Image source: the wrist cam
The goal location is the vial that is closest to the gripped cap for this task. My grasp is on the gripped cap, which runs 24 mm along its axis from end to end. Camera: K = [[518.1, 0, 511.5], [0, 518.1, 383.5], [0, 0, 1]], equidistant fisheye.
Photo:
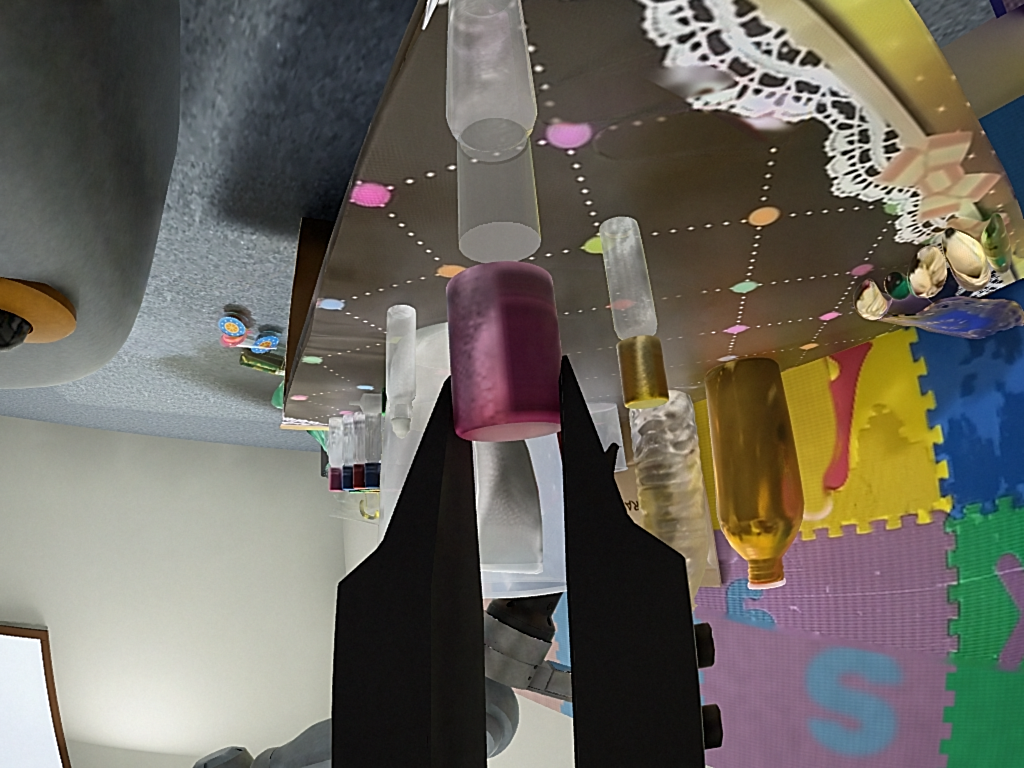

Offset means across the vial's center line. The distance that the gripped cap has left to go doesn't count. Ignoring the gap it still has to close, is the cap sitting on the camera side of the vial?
No
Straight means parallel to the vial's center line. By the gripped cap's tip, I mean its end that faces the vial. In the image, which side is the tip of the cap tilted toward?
Left
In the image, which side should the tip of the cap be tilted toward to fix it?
Right
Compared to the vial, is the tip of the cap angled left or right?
Left.
